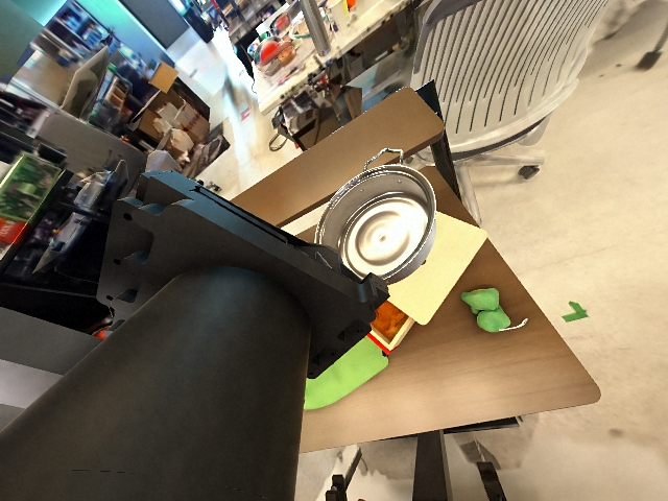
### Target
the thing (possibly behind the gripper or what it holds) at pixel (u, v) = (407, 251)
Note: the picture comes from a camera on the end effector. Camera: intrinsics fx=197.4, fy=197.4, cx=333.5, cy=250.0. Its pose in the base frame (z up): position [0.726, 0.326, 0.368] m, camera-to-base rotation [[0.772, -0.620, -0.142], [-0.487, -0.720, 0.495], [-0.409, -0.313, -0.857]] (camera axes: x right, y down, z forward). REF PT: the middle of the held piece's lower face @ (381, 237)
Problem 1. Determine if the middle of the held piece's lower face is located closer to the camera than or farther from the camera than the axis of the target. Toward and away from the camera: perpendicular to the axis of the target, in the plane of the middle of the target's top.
Closer

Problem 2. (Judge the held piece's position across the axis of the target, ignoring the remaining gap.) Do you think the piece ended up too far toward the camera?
Yes

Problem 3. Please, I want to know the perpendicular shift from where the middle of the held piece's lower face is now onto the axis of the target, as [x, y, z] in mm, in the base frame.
[27.5, 19.3, 0.0]

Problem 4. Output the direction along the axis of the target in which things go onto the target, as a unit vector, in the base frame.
[0.00, 0.00, -1.00]

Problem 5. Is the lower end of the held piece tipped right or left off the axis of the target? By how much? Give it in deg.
Right, 12°

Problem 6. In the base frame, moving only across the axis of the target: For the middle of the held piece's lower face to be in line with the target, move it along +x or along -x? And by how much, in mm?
+x, 28 mm

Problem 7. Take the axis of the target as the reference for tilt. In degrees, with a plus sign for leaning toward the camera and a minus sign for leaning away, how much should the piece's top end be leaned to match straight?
+9°

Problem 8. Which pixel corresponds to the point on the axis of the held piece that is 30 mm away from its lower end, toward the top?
(363, 221)

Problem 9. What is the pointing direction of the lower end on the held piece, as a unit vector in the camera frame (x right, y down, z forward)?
[0.61, 0.37, 0.71]

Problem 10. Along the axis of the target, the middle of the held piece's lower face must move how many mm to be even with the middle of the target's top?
Unclear from this far: about 127 to 159 mm. A closer look would help.

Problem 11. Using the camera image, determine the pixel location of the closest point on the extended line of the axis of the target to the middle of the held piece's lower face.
(393, 203)

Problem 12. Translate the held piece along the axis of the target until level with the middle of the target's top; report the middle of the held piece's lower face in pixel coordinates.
(400, 272)
